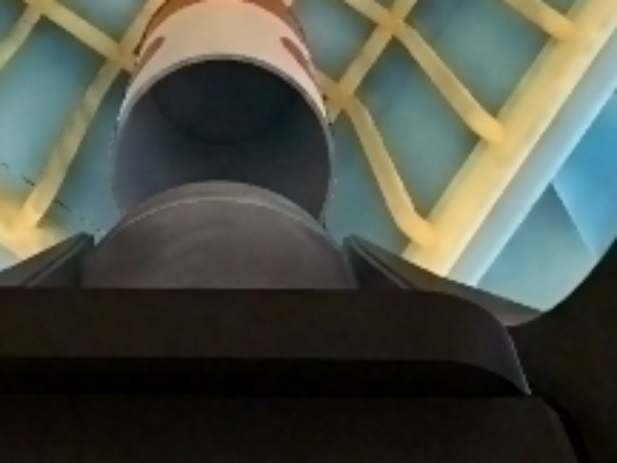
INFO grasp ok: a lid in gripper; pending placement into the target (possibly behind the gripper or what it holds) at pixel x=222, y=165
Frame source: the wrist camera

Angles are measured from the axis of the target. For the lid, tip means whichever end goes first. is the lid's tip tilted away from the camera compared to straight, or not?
no

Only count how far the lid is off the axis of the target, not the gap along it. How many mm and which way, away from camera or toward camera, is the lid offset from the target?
8.8 mm away from the camera.
